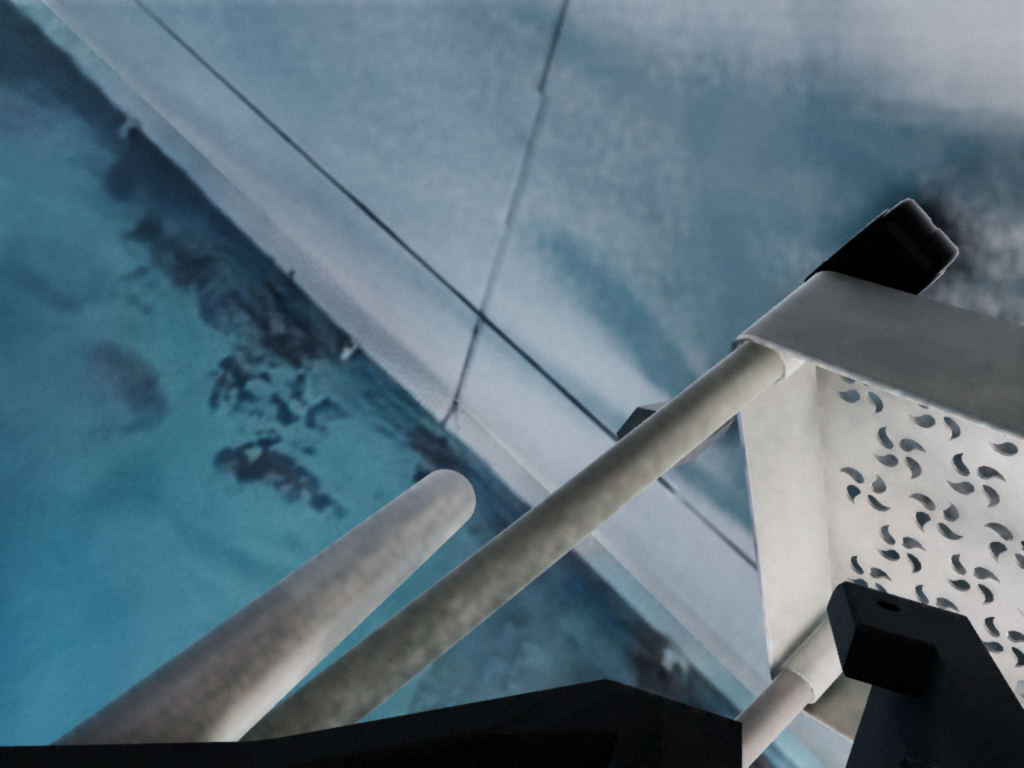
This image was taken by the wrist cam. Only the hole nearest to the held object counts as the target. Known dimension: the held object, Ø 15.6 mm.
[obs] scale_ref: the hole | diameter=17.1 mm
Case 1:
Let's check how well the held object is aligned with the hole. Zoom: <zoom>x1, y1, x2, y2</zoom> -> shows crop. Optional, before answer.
<zoom>140, 150, 740, 750</zoom>
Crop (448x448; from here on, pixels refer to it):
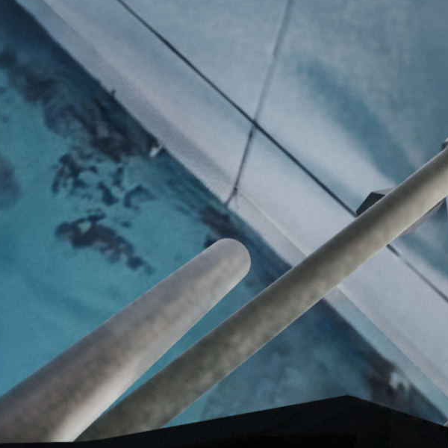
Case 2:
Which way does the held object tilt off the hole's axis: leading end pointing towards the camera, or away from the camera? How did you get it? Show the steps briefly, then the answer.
Leading end at (229, 260)
50 mm back along its center line: (180, 300)
If it were straight, that would be at (148, 283)
The difference has a component of 24.5 px towards the camera
At about 2.89 px/mm, that's 24.5 / 2.89 = 8.5 mm
Its tail end leans asin(8.5 / 50) = 10° that way, so its leading end points away from the camera
=> away
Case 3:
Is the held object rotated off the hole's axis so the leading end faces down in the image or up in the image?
up
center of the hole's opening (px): (379, 216)
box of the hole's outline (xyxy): [364, 200, 395, 232]
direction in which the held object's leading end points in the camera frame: [0.22, -0.13, 0.97]
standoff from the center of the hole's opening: 168.5 mm
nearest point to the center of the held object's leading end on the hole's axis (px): (229, 260)
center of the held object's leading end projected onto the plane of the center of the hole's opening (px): (379, 216)
